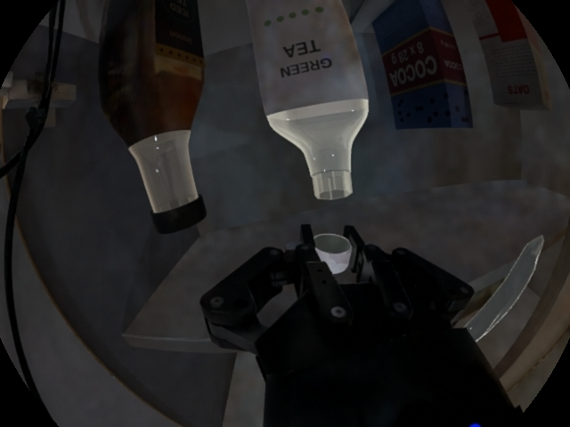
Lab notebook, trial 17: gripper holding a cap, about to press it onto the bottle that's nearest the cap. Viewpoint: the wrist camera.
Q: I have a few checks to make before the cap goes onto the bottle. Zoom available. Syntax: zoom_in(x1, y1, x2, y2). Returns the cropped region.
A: zoom_in(270, 160, 370, 260)
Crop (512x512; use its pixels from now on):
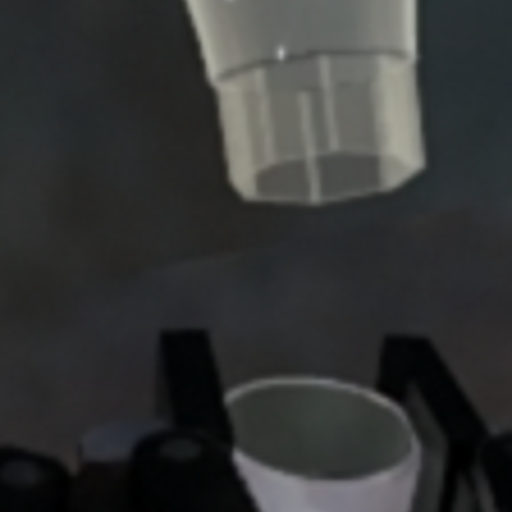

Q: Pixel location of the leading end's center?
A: (316, 427)

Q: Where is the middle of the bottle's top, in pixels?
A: (326, 174)

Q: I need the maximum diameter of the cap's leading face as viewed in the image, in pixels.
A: 216

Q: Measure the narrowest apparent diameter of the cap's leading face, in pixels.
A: 106

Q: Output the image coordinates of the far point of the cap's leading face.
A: (313, 378)

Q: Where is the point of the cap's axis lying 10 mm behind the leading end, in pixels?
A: (307, 487)

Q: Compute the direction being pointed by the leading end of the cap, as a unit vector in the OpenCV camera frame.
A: [0.03, -0.93, -0.38]

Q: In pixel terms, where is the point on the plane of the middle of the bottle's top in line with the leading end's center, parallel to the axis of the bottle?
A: (289, 178)

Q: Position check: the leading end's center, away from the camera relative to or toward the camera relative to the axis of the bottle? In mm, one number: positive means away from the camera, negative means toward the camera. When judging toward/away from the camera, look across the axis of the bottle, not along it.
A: 0.0

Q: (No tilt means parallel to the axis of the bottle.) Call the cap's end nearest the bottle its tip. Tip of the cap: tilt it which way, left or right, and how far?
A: 12° to the left

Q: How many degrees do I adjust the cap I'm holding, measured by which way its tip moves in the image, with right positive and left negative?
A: -12°

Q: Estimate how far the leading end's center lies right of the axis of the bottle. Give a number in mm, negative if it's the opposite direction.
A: -4.8

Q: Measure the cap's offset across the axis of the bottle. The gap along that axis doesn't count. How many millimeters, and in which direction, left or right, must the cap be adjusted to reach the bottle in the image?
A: 4.8 mm, right

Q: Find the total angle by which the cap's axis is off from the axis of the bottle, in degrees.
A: 12
